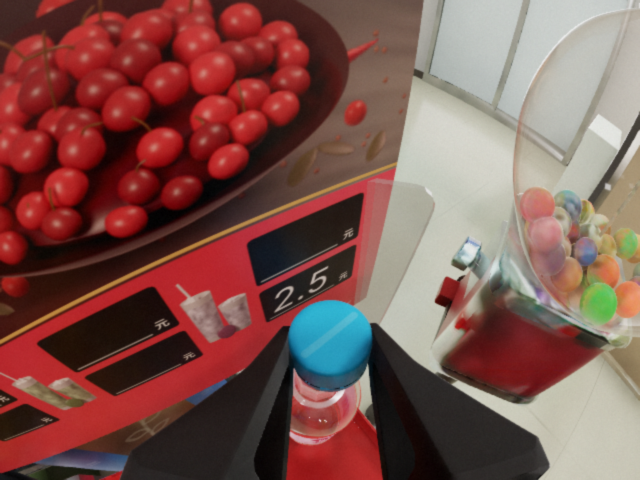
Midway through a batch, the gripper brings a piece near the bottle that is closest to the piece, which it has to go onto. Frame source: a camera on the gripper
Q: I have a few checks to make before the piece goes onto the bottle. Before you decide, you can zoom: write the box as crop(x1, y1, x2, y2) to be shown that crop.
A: crop(250, 260, 400, 410)
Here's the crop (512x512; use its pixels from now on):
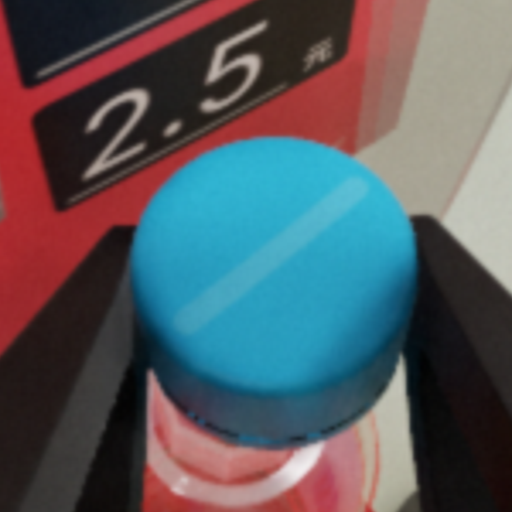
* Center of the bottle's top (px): [237, 377]
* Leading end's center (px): [274, 327]
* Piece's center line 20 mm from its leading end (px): [274, 255]
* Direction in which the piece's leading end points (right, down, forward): [0.03, 0.68, 0.74]
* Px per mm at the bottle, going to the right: 7.0
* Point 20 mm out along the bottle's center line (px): [245, 334]
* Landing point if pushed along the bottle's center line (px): [255, 398]
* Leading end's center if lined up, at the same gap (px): [250, 302]
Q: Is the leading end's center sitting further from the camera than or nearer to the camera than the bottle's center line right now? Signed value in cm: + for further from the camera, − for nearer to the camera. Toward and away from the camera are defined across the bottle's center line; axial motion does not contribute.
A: -0.2
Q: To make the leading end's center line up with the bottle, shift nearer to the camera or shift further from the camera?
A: Further
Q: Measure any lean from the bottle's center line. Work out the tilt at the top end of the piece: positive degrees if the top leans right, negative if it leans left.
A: -5°
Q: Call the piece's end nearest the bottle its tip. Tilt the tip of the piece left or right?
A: Left
